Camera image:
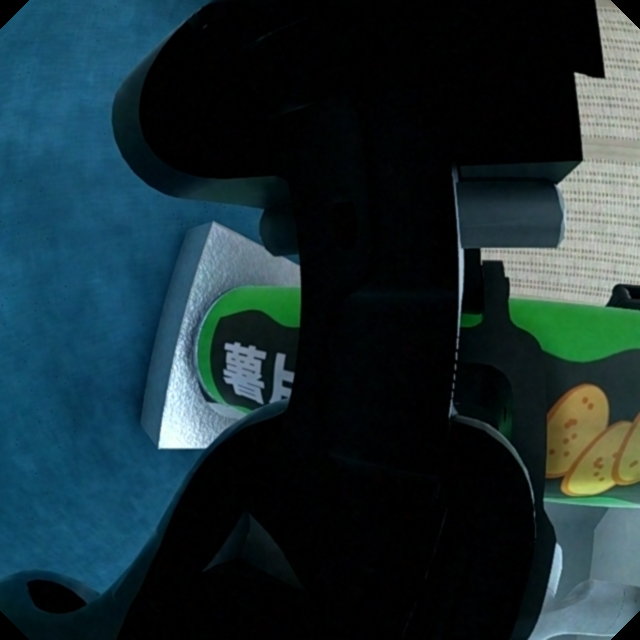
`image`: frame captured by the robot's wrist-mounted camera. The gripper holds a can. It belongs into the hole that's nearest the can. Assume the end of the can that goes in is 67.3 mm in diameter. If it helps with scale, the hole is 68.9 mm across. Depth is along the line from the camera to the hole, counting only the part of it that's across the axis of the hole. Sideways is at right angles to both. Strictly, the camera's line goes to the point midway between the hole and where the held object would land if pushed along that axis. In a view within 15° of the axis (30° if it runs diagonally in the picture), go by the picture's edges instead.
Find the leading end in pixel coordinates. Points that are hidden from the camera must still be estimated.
[245, 347]

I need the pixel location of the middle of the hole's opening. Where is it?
[249, 362]

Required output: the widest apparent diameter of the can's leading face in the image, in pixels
123

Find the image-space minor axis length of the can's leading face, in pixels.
91

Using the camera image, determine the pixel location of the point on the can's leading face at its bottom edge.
[228, 406]

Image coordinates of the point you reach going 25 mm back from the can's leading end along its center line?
[278, 354]

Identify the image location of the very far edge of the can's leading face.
[282, 361]

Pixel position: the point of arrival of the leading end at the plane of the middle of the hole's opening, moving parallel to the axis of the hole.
[240, 345]

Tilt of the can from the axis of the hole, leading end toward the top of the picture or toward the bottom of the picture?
Down

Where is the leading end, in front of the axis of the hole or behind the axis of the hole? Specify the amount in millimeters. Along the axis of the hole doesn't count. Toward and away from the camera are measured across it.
10.2 mm in front

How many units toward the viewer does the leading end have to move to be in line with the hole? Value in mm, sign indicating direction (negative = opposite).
-10.2

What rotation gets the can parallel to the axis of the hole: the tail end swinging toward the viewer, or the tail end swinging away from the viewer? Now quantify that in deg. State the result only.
5° toward

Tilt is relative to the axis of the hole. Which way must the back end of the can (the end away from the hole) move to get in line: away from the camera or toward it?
Toward it

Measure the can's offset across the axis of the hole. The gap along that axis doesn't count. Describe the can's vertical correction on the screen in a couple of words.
Move it down

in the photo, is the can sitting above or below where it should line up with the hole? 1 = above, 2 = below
1

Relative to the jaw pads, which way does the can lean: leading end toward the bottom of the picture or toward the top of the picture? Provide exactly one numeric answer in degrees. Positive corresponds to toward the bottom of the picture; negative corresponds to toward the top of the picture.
-1
